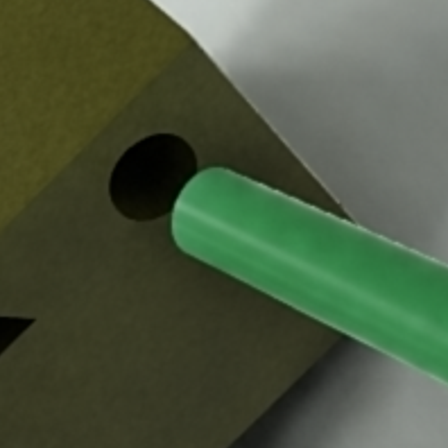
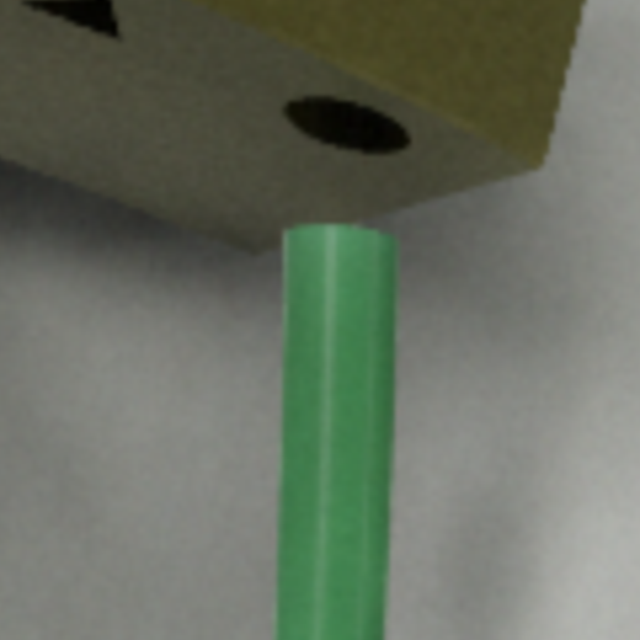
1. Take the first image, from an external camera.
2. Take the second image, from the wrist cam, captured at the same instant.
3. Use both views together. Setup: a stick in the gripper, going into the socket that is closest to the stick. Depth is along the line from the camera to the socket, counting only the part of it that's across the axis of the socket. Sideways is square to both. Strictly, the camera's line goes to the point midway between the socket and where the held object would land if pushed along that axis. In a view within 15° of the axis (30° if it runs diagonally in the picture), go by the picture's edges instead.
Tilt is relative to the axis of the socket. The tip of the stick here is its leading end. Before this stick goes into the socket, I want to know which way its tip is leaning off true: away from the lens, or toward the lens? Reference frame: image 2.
Toward the lens

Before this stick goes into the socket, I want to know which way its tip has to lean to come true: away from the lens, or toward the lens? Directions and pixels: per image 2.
Away from the lens

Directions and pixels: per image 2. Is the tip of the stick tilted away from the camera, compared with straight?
No

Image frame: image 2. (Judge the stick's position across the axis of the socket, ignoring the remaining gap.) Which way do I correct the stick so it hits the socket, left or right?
left

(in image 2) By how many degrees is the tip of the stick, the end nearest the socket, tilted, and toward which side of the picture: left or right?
13° to the left

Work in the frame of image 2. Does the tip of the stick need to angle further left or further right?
Further right

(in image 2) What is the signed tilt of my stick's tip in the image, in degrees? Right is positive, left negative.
-13°
